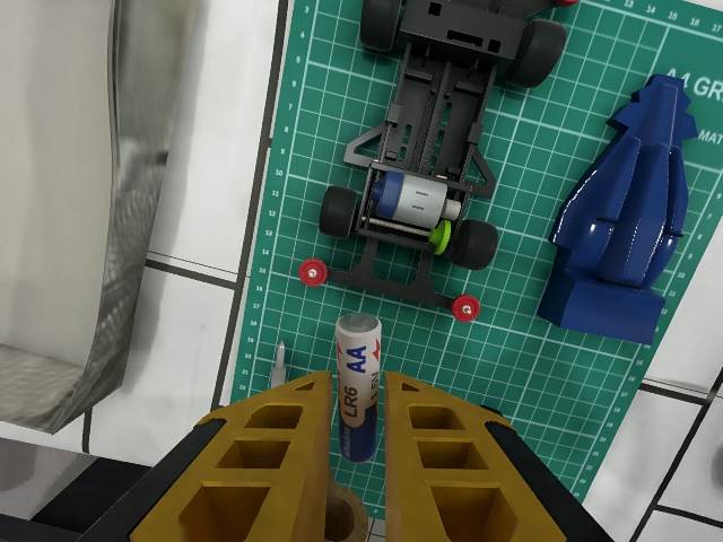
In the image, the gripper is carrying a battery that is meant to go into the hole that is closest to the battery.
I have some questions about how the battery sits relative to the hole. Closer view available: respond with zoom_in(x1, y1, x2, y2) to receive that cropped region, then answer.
zoom_in(170, 212, 500, 542)
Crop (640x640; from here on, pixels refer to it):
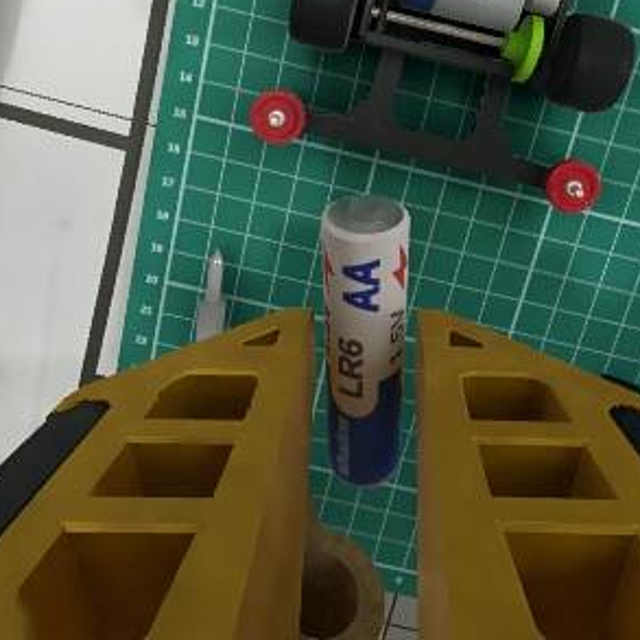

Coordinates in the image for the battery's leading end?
[364, 456]

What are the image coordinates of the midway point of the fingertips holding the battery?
[366, 326]

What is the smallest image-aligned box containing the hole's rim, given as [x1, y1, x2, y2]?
[279, 551, 358, 639]

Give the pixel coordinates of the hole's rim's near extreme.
[307, 636]

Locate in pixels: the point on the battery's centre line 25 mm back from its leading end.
[364, 345]

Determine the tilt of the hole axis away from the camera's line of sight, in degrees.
38

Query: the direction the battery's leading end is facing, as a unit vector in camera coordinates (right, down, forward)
[-0.01, 0.93, 0.36]

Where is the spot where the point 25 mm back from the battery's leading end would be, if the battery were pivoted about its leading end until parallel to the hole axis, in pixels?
[396, 332]

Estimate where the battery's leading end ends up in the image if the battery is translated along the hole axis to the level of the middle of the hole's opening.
[328, 592]

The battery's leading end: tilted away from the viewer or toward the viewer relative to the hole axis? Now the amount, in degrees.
11° away

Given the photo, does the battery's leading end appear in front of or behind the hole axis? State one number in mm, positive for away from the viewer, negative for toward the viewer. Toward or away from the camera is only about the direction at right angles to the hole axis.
1
